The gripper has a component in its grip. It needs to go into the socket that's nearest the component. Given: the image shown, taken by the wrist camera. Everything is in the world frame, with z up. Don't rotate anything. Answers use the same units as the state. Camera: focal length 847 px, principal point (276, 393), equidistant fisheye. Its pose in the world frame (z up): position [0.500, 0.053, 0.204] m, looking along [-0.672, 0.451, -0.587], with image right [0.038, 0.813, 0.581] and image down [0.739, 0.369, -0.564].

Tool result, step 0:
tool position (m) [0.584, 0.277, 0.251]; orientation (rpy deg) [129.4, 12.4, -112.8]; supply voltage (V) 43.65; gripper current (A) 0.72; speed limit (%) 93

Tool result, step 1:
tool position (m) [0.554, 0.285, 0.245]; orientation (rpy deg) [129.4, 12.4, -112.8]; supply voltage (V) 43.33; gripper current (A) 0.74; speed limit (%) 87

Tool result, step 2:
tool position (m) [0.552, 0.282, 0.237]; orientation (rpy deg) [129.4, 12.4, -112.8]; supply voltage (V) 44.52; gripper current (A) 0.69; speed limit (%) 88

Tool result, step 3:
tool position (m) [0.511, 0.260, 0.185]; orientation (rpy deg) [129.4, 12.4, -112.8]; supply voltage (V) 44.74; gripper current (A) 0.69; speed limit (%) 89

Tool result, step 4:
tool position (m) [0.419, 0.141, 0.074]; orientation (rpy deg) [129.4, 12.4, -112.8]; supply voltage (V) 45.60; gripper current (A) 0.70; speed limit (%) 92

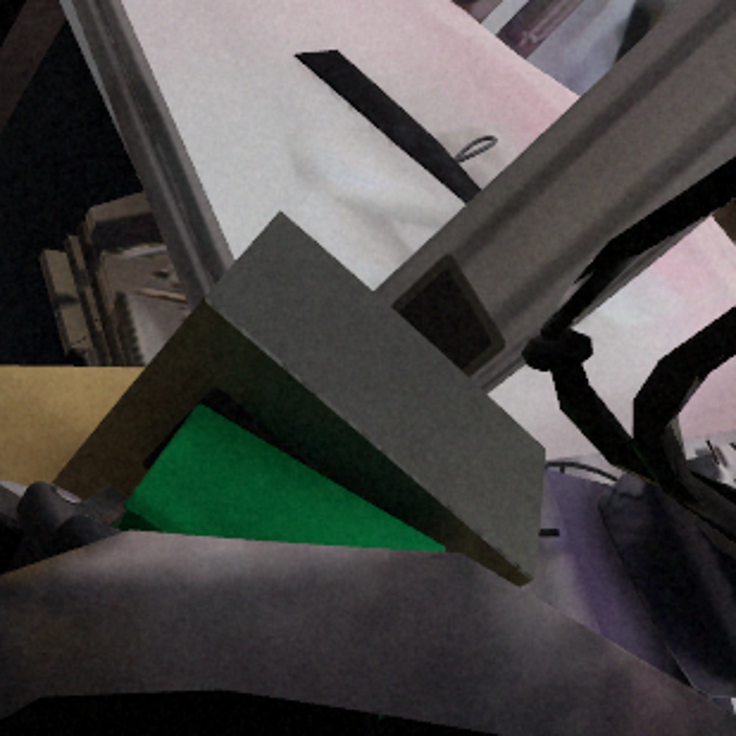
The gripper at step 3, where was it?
[0.511, 0.260, 0.185]

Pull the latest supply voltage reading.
45.60 V

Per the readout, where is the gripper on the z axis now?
0.074

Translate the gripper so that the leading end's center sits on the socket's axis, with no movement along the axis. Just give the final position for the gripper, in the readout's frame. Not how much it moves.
[0.418, 0.140, 0.071]
